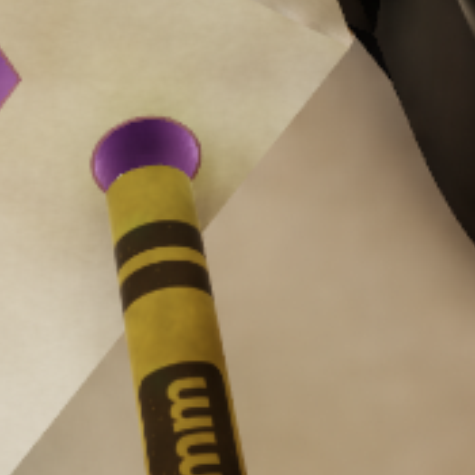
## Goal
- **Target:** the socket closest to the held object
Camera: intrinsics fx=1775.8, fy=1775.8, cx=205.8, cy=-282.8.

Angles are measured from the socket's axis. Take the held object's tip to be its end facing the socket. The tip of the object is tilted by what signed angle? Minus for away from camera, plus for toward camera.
+15°
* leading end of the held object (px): (148, 188)
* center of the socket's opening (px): (146, 160)
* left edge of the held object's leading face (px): (105, 196)
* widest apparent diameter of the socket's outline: 104 px
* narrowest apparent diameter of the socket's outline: 80 px
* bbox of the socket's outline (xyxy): [95, 119, 197, 201]
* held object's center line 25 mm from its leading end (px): (191, 446)
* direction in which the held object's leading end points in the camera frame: [-0.17, -0.65, 0.74]
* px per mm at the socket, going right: 10.6
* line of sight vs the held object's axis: 56°
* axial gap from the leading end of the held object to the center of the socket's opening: 4 mm
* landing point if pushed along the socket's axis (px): (143, 161)
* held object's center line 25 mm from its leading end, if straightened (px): (184, 397)
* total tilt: 15°
